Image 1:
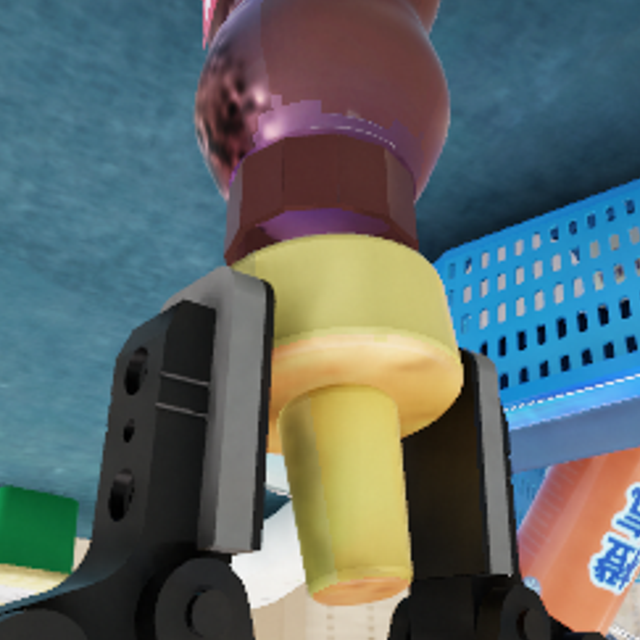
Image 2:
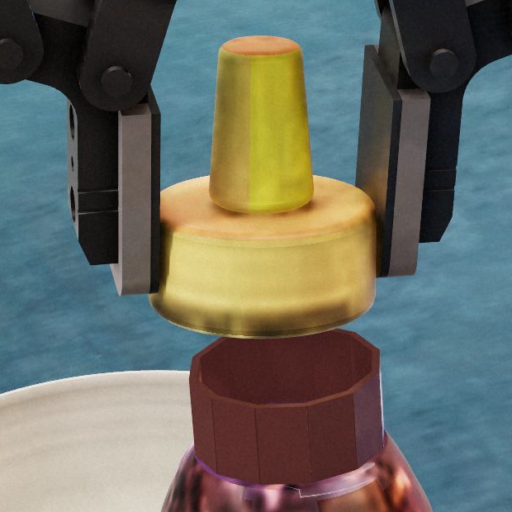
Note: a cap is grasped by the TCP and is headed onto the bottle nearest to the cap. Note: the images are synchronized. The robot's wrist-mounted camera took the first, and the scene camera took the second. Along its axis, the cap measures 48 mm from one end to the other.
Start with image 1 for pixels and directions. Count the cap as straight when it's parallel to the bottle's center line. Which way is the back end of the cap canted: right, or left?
It's canted right.
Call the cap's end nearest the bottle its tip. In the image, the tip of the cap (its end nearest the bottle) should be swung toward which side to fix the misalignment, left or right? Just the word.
right
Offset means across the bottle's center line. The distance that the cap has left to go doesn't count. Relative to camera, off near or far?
Near
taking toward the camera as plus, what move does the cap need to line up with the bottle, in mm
-4.3 mm
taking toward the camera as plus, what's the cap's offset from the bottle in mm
+4.3 mm
